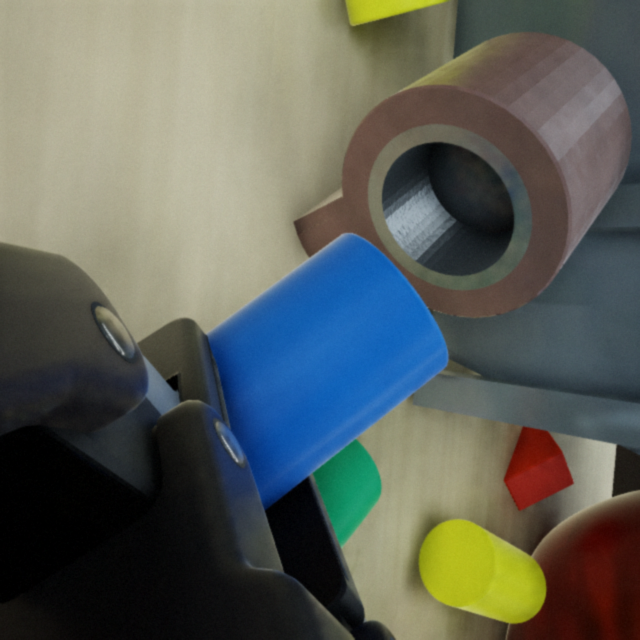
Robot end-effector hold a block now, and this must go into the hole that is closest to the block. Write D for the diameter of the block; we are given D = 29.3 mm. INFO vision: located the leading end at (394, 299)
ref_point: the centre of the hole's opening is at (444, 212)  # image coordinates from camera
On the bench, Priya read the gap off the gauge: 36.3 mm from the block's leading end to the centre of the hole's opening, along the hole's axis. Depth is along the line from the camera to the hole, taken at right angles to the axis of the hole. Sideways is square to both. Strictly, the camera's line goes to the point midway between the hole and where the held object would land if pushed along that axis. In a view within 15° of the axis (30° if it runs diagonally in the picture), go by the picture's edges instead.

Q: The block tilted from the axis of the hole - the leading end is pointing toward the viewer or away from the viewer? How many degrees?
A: toward, 32°
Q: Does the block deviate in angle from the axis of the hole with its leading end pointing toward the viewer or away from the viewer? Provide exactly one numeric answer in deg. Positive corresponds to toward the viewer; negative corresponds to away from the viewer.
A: 32
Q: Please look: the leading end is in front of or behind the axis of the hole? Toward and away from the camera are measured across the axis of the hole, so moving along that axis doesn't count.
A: in front
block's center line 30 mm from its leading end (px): (256, 404)
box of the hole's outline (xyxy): [382, 142, 514, 275]
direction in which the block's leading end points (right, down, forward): [0.79, -0.59, 0.15]
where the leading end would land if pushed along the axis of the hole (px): (477, 215)
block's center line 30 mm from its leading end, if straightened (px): (294, 401)
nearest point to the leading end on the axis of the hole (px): (357, 292)
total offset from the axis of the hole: 8 mm
